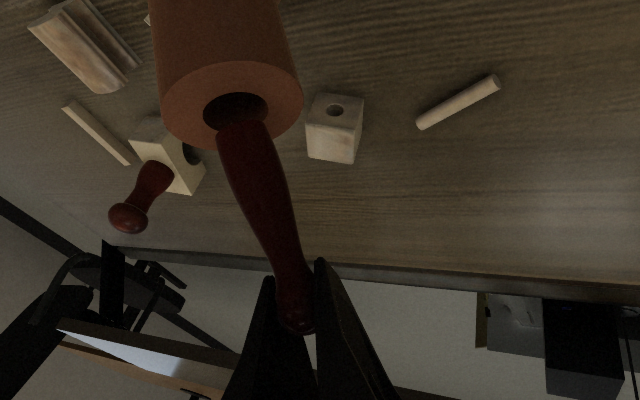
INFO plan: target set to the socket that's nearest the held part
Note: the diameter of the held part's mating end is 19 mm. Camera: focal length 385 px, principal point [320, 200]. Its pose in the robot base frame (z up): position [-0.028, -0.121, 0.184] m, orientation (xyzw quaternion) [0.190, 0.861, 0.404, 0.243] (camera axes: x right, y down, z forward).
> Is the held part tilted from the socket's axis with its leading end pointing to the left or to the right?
left
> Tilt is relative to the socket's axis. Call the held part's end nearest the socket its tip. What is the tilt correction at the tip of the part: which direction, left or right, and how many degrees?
Right, 7.6°
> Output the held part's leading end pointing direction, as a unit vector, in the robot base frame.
[0.24, -0.66, -0.71]
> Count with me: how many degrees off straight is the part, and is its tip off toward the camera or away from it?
12.6 degrees, toward the camera.
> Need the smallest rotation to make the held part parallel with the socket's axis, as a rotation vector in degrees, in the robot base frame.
[14, 0, 5]
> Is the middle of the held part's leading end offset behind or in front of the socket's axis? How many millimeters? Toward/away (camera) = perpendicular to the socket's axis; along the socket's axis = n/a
0.4 mm behind
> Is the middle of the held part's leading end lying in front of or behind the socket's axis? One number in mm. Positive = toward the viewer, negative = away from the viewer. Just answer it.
-0.4
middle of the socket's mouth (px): [236, 113]
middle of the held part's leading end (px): [239, 130]
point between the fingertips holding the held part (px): [303, 275]
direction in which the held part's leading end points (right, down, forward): [-0.35, -0.93, 0.13]
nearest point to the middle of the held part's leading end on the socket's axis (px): [239, 129]
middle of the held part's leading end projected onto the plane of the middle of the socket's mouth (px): [236, 114]
